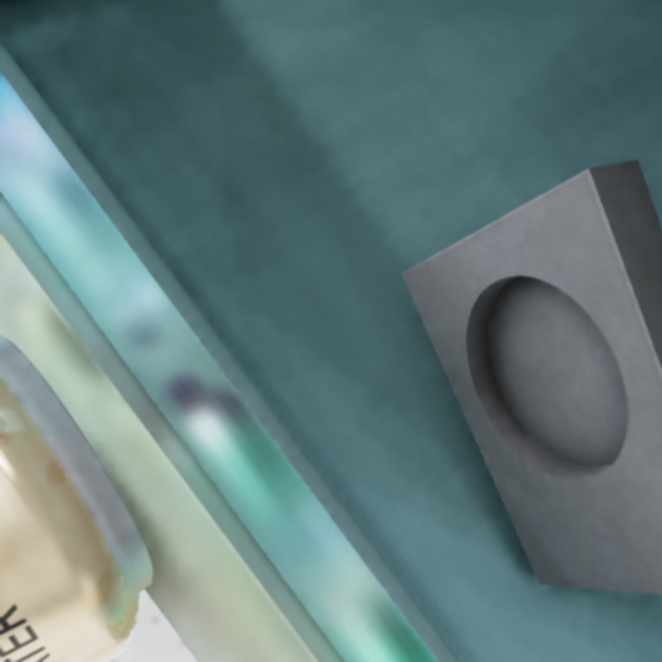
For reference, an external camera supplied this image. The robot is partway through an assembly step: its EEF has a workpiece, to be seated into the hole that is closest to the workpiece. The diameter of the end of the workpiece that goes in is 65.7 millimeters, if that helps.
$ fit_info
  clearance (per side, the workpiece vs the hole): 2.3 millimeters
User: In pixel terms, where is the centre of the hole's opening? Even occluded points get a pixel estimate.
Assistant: (541, 383)
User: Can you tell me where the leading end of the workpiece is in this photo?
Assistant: (76, 464)
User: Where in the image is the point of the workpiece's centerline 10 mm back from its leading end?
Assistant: (3, 491)
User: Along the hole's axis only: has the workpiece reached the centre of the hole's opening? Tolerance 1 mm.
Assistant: No
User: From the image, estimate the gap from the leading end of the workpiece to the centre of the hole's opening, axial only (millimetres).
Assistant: 114 mm
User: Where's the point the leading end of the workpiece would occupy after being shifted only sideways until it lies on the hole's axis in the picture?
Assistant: (140, 587)
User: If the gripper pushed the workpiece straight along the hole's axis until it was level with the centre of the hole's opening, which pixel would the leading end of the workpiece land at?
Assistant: (531, 298)
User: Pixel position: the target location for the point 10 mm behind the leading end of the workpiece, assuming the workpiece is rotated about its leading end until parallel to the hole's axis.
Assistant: (3, 490)
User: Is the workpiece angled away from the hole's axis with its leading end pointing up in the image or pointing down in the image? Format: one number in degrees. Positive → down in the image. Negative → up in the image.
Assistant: -1
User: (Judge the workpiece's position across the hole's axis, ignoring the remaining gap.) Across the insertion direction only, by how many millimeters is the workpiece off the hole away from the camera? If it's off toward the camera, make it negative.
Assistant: -13 mm
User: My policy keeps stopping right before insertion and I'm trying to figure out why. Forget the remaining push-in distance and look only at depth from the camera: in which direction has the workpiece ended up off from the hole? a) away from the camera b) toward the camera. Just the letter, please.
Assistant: b
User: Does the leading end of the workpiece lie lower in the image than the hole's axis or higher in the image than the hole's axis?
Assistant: Higher
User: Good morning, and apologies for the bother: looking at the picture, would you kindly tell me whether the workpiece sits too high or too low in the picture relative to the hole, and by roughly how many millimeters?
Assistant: Too high, by 25 mm
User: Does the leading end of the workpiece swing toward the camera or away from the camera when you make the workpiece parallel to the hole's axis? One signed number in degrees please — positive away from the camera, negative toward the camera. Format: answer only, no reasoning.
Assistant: 1
